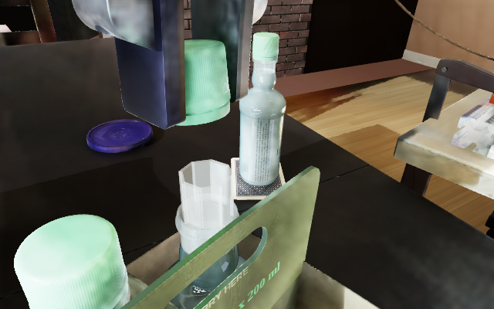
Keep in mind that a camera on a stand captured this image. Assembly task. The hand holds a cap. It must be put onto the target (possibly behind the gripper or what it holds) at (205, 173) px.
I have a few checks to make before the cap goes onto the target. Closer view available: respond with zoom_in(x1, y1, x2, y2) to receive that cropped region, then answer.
zoom_in(30, 20, 280, 270)
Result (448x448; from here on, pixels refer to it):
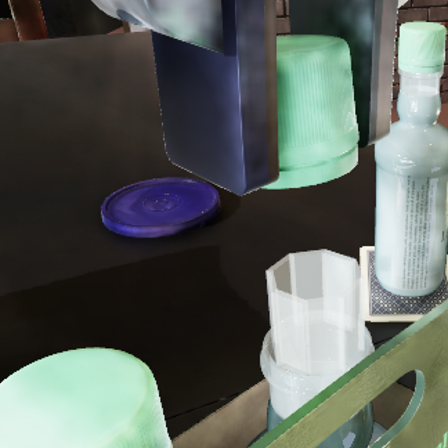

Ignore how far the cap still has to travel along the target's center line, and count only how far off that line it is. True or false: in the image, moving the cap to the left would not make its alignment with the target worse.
False

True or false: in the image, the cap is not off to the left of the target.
False

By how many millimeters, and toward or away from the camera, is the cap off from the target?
4.6 mm away from the camera.

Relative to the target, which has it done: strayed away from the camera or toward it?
away

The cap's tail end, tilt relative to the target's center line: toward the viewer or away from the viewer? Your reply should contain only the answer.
Away

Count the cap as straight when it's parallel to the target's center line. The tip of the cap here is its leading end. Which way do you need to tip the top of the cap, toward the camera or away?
toward

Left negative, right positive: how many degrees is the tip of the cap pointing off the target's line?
4°

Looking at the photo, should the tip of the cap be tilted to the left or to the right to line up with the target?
To the left.
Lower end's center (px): [294, 165]
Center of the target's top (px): [315, 274]
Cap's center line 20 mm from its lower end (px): [280, 59]
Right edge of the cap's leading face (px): [358, 159]
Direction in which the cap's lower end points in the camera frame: [0.06, 0.89, 0.44]
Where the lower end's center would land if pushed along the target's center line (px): [299, 263]
